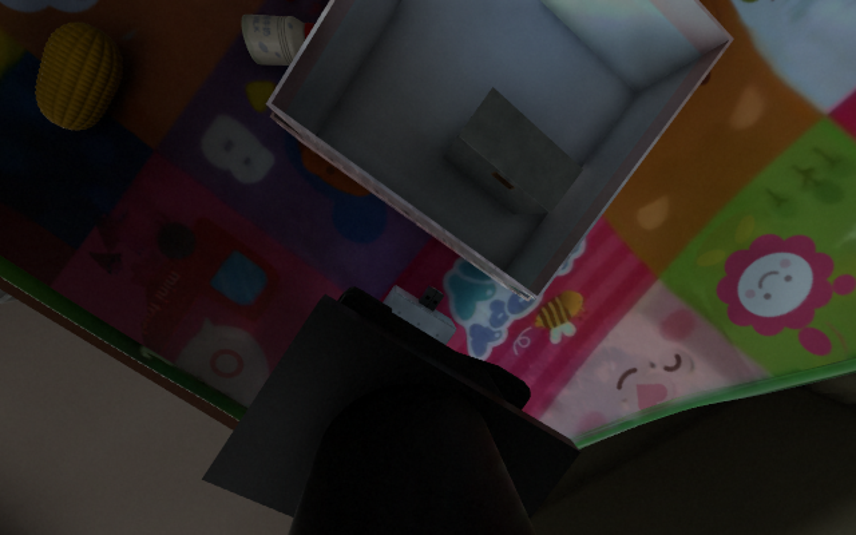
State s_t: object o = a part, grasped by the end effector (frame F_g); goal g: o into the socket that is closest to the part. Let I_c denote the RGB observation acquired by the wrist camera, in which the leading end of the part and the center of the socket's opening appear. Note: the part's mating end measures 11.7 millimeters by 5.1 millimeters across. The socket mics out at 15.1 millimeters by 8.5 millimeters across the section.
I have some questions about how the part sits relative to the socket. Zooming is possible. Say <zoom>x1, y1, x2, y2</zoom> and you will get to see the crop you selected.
<zoom>400, 150, 600, 350</zoom>
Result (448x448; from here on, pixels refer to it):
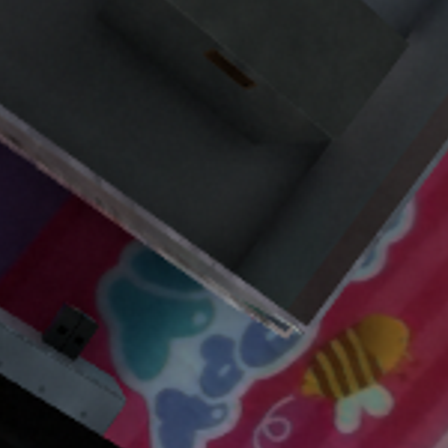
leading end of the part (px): x=82, y=313
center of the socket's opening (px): x=229, y=69
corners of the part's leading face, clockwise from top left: x=64, y=300, x=96, y=321, x=100, y=326, x=67, y=305
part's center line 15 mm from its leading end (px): x=53, y=355
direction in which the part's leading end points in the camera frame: [0.56, -0.82, -0.08]
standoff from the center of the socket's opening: 83 mm
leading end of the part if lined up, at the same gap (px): x=63, y=297
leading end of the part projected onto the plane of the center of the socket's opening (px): x=254, y=79
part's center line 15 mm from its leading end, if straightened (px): x=52, y=354

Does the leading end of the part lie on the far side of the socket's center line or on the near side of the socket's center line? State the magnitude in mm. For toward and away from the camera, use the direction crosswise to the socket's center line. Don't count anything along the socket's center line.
Can't tell exactly from this view: somewhere between 11 mm to the near side and 0 mm. A closer look or another angle would help.

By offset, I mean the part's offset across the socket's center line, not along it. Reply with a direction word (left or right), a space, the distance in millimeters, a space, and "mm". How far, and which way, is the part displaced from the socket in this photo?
right 7 mm

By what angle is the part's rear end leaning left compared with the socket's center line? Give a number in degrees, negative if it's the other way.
-1.6

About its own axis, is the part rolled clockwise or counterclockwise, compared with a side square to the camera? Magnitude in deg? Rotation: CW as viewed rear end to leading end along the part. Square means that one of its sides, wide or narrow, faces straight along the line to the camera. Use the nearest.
Unclear from this view: probably between 46.0° clockwise and 11.0° clockwise. A closer look or another angle would help.

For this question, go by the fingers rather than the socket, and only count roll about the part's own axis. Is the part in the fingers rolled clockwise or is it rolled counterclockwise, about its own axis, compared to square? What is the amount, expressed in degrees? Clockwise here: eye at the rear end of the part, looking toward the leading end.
Hard to tell from this view: somewhere between 21.0° clockwise and 14.0° counterclockwise. I'd look again from closer, or from another side.

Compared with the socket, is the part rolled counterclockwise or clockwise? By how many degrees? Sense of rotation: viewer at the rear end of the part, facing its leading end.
Hard to tell from this view: probably between 14.0° clockwise and 21.0° counterclockwise. A closer look or another angle would help.
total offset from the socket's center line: 9 mm
